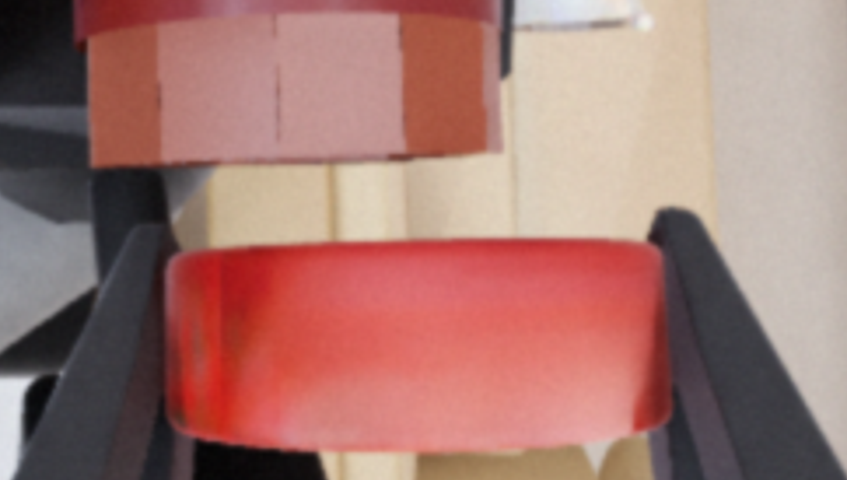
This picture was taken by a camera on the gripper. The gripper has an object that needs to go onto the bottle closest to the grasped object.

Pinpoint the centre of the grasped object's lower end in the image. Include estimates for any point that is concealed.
(409, 247)

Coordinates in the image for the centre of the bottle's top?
(294, 162)

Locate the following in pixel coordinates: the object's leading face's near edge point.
(424, 237)

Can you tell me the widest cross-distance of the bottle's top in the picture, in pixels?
412

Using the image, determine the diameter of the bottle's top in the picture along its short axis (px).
7

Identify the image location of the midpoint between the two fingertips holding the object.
(408, 239)

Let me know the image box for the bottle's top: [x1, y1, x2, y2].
[89, 155, 501, 167]

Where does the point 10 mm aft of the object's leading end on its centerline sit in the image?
(412, 353)

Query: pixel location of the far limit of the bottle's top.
(303, 164)

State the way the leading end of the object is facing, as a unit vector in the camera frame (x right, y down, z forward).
[-0.02, -0.99, 0.15]

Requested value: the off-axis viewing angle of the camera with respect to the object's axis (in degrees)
88

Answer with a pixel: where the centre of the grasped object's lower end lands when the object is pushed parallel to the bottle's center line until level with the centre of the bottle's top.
(406, 159)

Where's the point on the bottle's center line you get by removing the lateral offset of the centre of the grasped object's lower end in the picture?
(296, 248)

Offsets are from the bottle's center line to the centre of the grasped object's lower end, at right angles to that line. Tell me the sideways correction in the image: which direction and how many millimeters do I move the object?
Left, 11.1 mm

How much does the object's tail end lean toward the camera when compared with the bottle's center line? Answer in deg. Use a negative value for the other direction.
+6

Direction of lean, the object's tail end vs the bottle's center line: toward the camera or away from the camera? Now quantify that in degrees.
6° toward

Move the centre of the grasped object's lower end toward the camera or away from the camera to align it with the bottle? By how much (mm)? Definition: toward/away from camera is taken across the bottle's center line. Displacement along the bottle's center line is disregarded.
Can't tell exactly from this view: probably between 4.0 mm toward and 25.0 mm away. A closer look or another angle would help.
